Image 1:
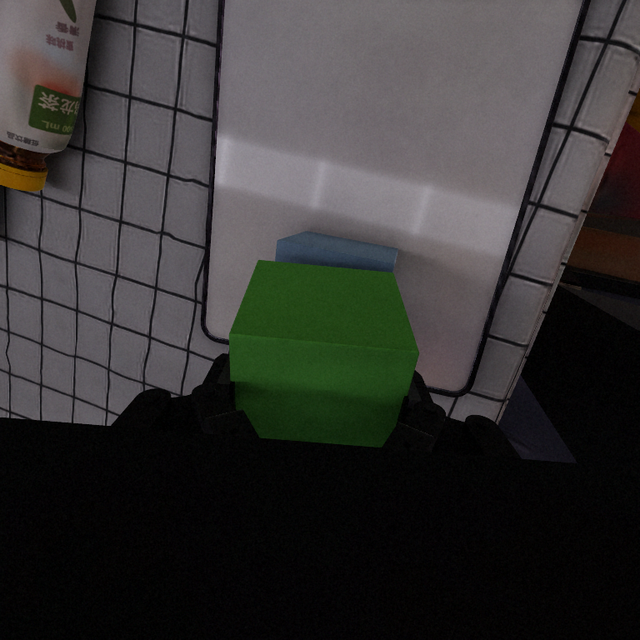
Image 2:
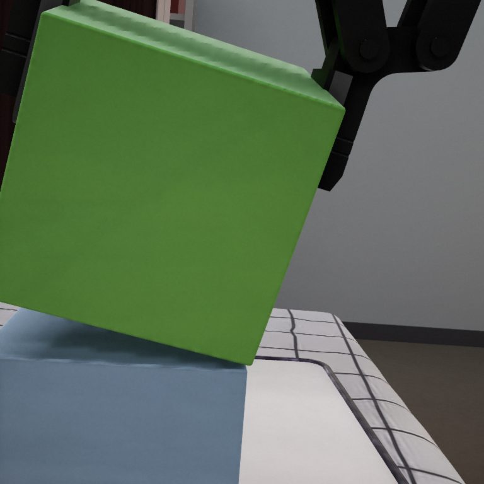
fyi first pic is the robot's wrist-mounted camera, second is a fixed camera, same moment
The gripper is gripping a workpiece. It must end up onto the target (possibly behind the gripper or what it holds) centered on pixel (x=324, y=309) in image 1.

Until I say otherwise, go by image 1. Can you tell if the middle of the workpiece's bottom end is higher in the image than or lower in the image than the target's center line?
lower

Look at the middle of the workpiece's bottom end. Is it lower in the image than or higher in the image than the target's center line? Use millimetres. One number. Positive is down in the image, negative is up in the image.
4

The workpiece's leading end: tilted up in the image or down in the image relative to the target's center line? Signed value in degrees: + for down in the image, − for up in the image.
-14

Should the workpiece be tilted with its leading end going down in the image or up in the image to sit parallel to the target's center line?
down

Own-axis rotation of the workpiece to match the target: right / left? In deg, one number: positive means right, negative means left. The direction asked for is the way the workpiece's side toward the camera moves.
3

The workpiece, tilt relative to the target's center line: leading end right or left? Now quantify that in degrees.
left, 10°

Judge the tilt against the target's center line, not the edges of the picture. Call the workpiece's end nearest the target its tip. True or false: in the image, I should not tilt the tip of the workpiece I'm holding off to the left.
True
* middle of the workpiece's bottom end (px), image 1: [320, 322]
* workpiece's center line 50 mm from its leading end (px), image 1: [317, 379]
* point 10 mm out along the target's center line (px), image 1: [321, 313]
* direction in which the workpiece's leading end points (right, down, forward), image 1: [0.02, -0.52, 0.85]
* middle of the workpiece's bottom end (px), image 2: [128, 280]
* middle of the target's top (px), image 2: [122, 327]
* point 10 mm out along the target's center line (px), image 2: [124, 294]
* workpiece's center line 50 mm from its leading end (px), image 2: [175, 119]
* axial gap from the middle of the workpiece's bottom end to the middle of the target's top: 15 mm
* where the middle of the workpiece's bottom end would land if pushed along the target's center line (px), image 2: [125, 329]
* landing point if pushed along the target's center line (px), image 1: [325, 314]
